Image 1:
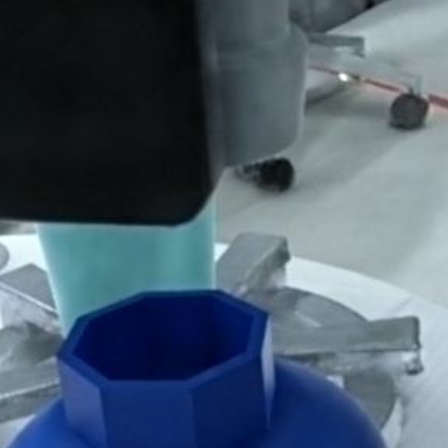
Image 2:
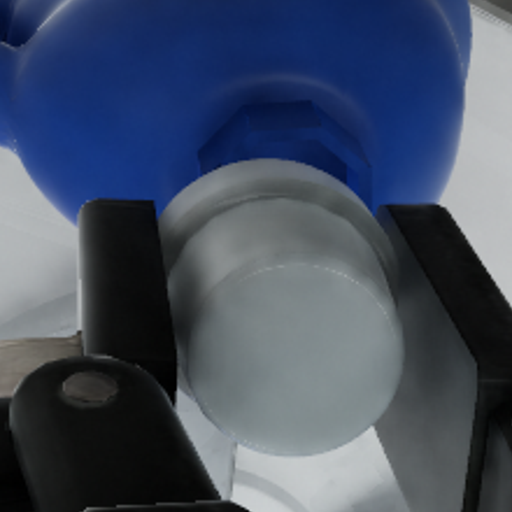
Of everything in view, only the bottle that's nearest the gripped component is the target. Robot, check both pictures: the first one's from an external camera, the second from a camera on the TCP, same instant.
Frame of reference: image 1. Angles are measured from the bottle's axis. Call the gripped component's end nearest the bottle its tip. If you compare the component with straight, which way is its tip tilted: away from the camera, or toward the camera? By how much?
Away from the camera, 2 degrees
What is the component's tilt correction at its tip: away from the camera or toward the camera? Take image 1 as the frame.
The tip needs 2° toward the camera.
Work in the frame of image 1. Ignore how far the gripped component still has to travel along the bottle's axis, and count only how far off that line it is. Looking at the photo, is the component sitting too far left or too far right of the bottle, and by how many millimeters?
Too far right, 2.1 mm
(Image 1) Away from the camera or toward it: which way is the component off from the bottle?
away
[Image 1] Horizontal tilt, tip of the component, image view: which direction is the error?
Left
